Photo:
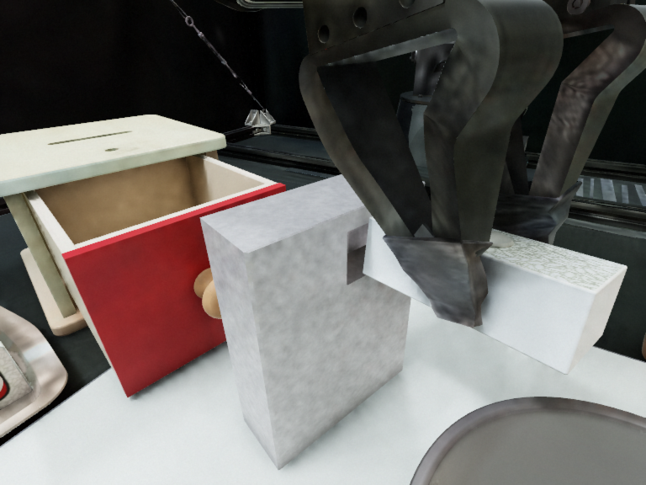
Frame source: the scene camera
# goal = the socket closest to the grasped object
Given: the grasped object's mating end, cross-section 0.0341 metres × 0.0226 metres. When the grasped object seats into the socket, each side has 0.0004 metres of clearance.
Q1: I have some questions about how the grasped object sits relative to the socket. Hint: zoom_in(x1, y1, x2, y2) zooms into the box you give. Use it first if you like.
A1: zoom_in(276, 90, 646, 460)
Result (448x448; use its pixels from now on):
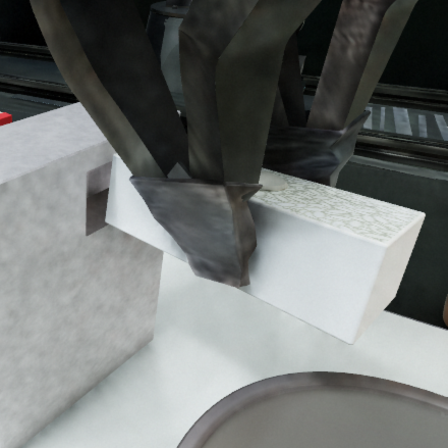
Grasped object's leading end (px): (143, 181)
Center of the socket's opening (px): (125, 186)
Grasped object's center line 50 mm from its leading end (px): (297, 237)
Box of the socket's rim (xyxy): [85, 139, 162, 236]
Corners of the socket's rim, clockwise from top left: (86, 171), (162, 139), (156, 198), (85, 236)
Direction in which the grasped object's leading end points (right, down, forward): [-0.63, -0.29, 0.72]
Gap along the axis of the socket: 1 mm
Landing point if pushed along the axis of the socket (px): (140, 179)
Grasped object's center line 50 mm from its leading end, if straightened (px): (293, 251)
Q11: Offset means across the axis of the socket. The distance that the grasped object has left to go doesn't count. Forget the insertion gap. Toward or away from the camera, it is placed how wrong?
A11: Too far away from the camera
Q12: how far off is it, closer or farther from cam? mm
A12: farther, 6 mm
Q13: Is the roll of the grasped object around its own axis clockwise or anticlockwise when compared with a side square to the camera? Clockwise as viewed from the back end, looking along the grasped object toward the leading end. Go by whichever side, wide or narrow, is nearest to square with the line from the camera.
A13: Anticlockwise
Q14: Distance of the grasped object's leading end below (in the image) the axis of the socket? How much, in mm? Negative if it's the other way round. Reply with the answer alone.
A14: -4
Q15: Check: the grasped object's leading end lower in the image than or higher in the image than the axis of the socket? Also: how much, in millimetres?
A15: Higher, 4 mm
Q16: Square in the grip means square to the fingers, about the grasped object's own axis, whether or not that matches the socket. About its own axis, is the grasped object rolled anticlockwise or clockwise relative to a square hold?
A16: Clockwise
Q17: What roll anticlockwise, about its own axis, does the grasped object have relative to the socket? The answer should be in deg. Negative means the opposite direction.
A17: -12
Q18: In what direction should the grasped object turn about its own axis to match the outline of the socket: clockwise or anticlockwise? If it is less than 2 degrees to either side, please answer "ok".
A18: Anticlockwise
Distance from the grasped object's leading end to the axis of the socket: 7 mm
